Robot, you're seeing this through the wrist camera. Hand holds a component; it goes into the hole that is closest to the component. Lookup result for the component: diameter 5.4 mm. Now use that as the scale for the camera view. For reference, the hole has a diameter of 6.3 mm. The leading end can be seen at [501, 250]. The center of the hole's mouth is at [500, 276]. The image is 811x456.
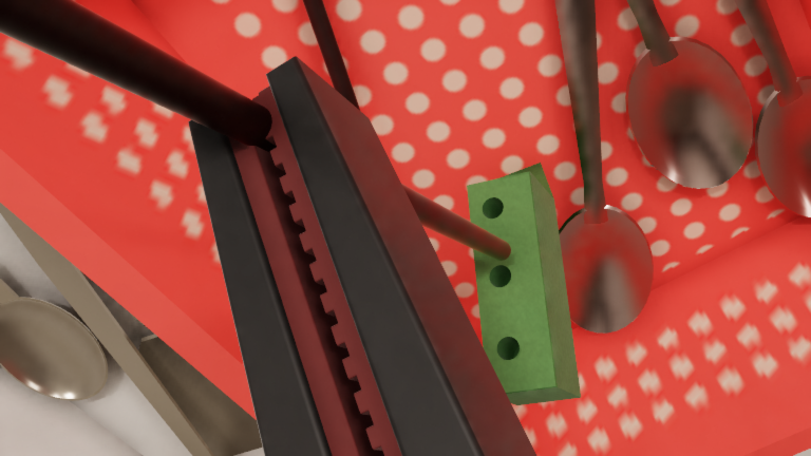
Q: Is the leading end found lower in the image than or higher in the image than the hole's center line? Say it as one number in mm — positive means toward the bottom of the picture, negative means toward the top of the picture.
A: -3.3

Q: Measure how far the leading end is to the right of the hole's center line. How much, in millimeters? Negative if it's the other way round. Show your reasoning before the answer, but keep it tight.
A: Leading end at [501, 250], hole at [500, 276]
Gap along the axis ≈ 13.7 mm
Pushed straight in, it lands at [516, 262]
Its miss has a component of 16.9 px to the right
Scale that way ≈ 3.48 px/mm
Offset = 16.9 / 3.48 = 4.9 mm
Answer: 4.9

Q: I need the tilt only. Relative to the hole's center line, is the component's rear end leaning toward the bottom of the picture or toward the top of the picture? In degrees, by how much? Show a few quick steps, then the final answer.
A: Leading end at [501, 250]
50 mm back along its center line: [442, 220]
If it were straight, that would be at [428, 192]
The difference has a component of 29.7 px toward the bottom of the picture
At about 4.48 px/mm, that's 29.7 / 4.48 = 6.6 mm
Its rear end leans asin(6.6 / 50) = 8° that way, so its leading end points toward the top of the picture
Answer: 8° down

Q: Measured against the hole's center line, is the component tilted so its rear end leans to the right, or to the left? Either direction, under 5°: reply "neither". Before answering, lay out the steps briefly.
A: Leading end at [501, 250]
50 mm back along its center line: [442, 220]
If it were straight, that would be at [428, 192]
The difference has a component of 13.1 px to the right
At about 4.43 px/mm, that's 13.1 / 4.43 = 3.0 mm
Its rear end leans asin(3.0 / 50) = 3° that way, so its leading end points to the left
Answer: neither

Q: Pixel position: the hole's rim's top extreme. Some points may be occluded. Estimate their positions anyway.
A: [499, 265]

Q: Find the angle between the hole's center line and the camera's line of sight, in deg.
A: 22

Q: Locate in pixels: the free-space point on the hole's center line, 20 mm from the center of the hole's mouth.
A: [476, 259]
